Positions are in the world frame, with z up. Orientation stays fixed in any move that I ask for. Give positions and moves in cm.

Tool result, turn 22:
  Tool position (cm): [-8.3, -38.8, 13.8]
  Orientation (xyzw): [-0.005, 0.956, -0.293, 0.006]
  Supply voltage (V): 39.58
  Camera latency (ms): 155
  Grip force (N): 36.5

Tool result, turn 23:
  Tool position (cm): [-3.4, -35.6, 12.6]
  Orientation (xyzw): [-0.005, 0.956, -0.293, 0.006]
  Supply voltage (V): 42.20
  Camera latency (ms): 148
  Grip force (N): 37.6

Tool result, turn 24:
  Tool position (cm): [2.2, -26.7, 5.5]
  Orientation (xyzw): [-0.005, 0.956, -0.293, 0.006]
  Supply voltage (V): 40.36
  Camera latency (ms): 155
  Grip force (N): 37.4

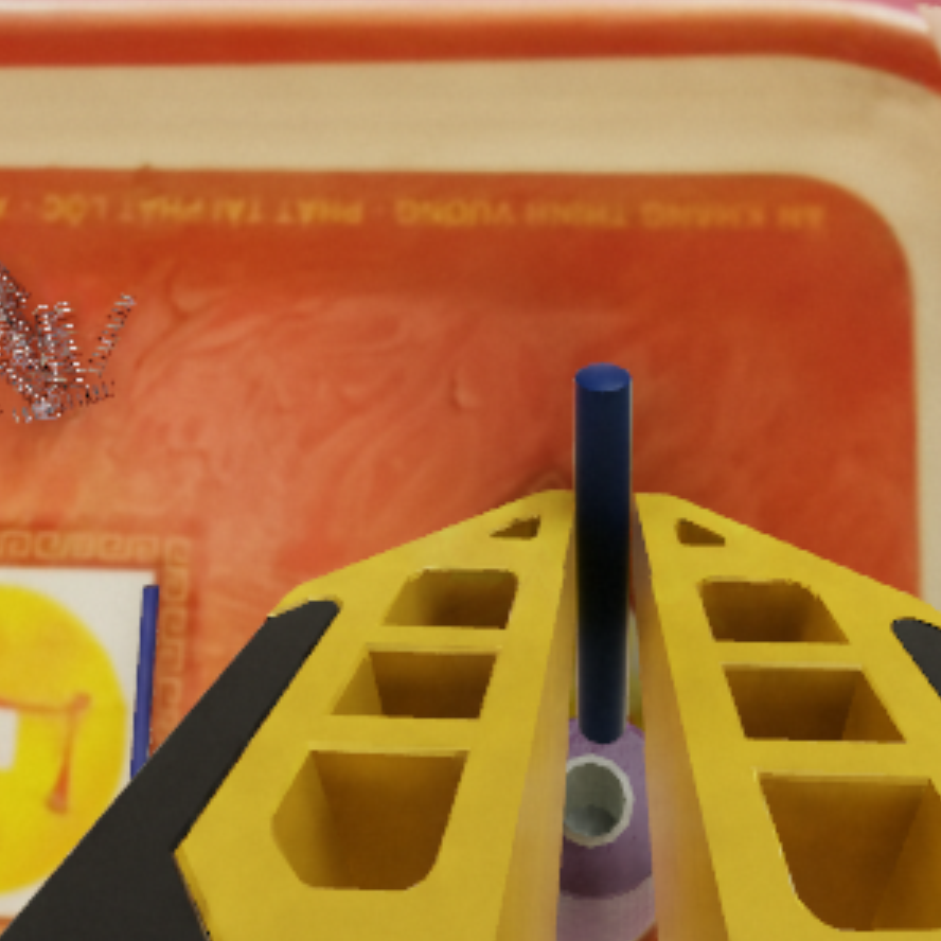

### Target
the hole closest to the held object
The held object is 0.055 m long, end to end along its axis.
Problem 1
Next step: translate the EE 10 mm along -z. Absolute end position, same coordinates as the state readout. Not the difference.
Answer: [2.2, -26.7, 4.5]
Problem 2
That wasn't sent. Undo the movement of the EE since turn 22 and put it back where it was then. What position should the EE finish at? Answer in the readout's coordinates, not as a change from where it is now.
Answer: [-8.3, -38.8, 13.8]
